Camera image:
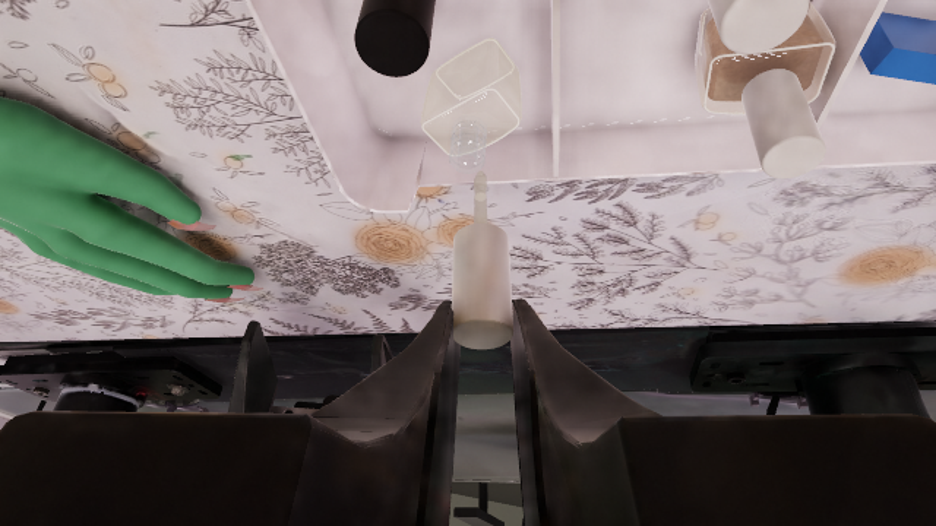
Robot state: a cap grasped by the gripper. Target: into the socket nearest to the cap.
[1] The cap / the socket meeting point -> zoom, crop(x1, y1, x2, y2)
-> crop(450, 120, 600, 270)
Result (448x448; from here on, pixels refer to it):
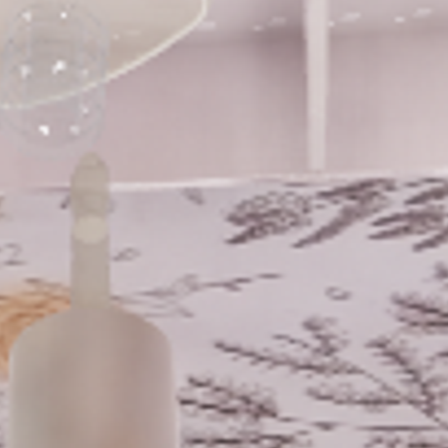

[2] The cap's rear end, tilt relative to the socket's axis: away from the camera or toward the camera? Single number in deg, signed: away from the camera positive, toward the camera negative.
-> -3.9

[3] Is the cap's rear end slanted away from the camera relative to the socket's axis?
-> No

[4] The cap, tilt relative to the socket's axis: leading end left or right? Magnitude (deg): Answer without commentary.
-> Left, 3.2 degrees

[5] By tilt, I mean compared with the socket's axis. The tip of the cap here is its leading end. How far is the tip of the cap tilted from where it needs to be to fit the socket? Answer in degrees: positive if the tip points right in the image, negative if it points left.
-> -3.2°
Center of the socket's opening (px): [49, 127]
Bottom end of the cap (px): [89, 159]
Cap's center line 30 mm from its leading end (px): [92, 385]
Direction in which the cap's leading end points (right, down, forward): [0.00, -0.80, 0.60]
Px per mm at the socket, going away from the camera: 6.6

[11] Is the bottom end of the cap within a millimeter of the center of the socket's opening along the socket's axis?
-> No
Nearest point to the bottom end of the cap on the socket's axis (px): [46, 159]
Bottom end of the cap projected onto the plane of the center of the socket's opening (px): [91, 127]
